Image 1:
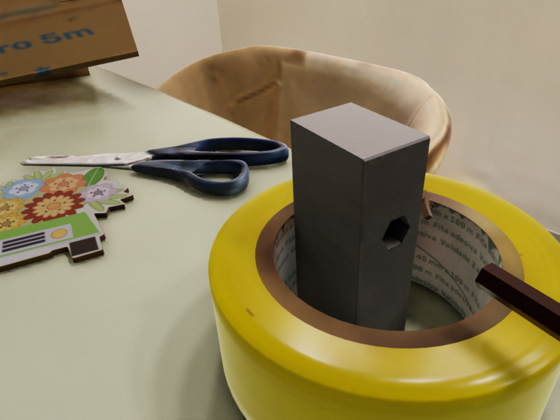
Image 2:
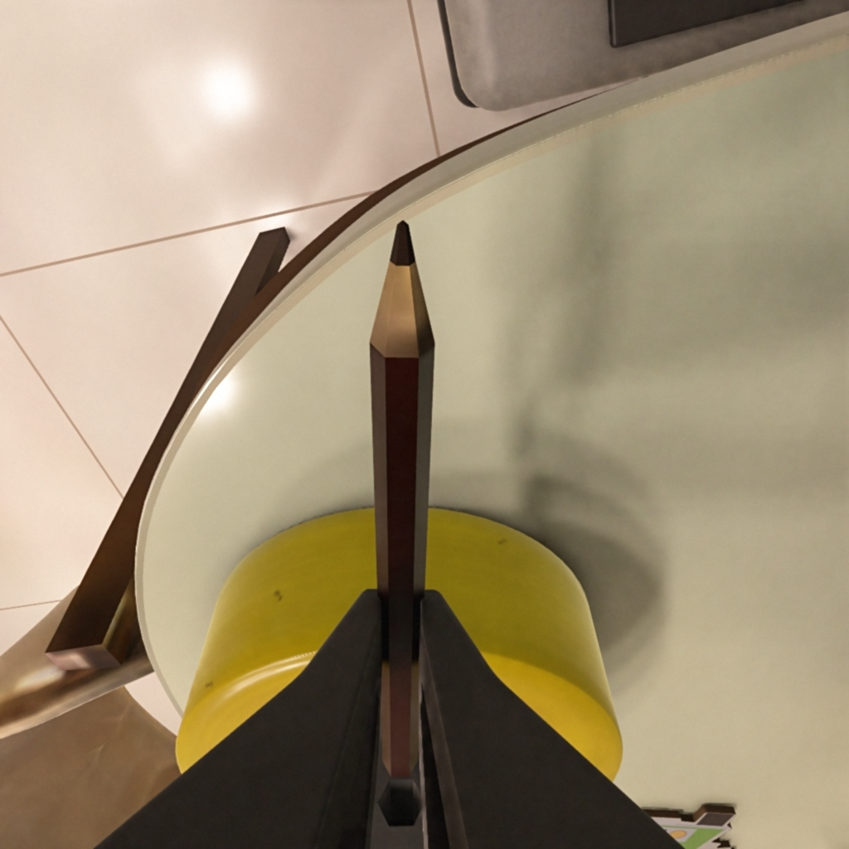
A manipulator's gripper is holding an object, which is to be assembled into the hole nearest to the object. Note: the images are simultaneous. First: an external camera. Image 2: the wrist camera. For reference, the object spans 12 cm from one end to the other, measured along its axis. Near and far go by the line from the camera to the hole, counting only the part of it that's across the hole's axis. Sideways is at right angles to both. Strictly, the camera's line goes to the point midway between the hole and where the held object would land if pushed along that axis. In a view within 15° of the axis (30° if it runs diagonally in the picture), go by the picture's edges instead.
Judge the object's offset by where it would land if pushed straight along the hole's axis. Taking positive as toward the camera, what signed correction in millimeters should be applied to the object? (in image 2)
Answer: -5.0 mm

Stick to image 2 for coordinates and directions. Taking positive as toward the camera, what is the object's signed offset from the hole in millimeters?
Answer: +5.0 mm

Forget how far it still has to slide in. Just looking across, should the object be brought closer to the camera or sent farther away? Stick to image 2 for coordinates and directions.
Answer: farther away
